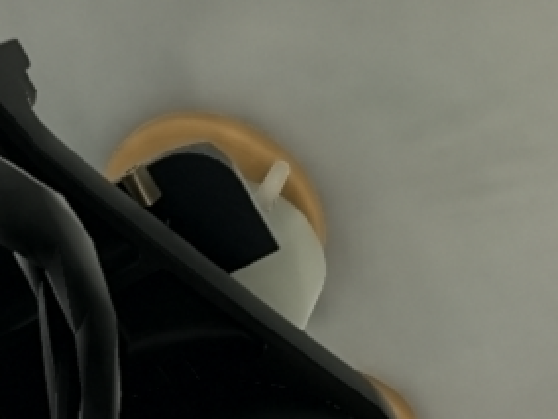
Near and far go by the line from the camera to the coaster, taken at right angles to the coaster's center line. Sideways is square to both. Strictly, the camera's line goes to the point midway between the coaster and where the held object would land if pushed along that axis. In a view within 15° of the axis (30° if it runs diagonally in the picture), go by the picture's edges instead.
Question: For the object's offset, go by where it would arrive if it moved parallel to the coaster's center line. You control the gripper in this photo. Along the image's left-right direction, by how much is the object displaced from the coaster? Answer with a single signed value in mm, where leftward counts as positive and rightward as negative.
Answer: -12.5 mm

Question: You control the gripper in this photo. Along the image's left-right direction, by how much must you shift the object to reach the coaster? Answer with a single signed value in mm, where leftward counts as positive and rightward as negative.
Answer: +12.5 mm

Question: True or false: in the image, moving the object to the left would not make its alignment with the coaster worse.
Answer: True

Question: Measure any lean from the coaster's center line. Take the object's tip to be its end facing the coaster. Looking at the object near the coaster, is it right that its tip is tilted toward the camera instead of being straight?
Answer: No
